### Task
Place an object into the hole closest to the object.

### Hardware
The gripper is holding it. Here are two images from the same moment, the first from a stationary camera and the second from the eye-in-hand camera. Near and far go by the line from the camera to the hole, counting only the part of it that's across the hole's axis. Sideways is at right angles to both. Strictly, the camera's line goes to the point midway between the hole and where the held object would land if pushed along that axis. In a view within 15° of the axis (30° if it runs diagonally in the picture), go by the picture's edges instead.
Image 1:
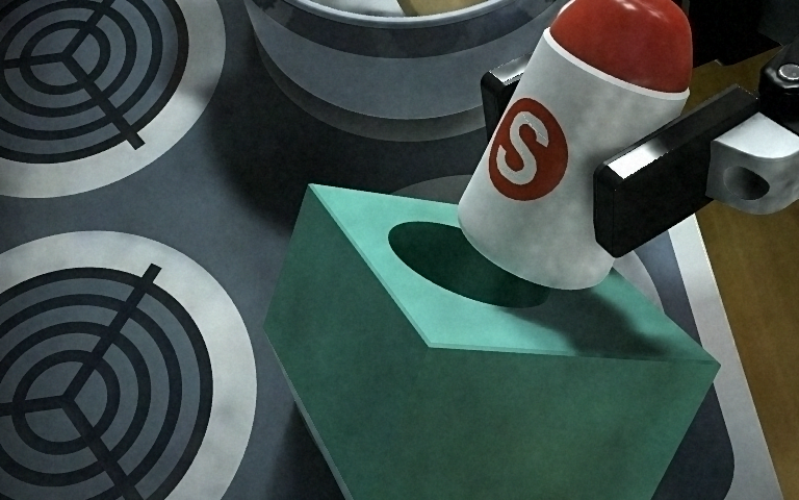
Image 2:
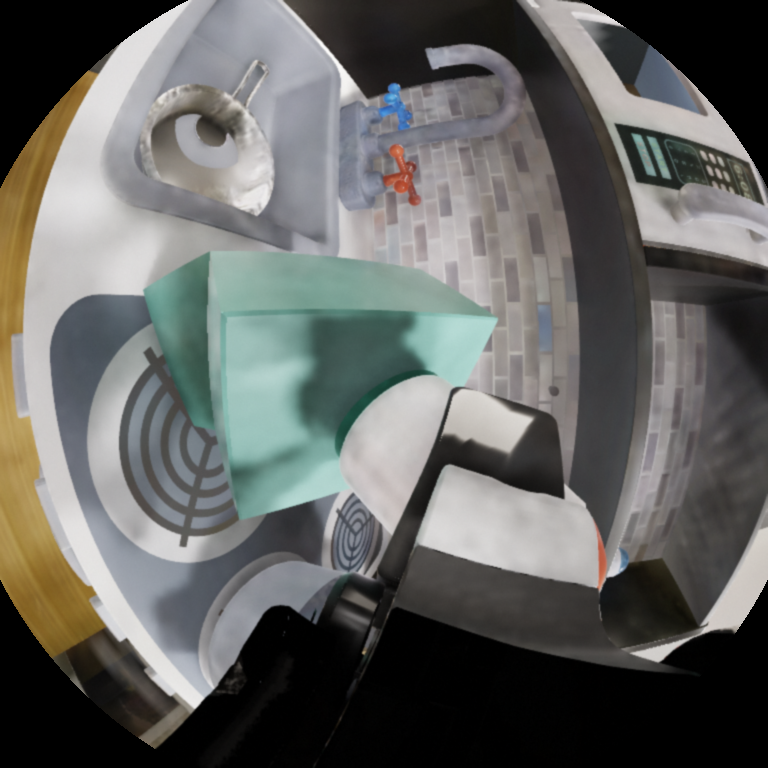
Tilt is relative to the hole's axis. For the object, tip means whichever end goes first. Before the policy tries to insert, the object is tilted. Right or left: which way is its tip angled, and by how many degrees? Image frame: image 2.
Left, 5.7 degrees
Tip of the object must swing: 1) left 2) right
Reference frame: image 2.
2
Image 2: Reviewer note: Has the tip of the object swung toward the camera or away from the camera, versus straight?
The tip has swung 3.2° away from the camera.
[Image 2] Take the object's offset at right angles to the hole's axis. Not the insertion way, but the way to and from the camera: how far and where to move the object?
11.0 mm farther from the camera
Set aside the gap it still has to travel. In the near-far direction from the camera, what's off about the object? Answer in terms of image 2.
It's too near the camera.
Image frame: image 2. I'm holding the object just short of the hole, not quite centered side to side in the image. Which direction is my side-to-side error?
Leftward.
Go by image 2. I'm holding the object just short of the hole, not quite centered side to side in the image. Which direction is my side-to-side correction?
Rightward.
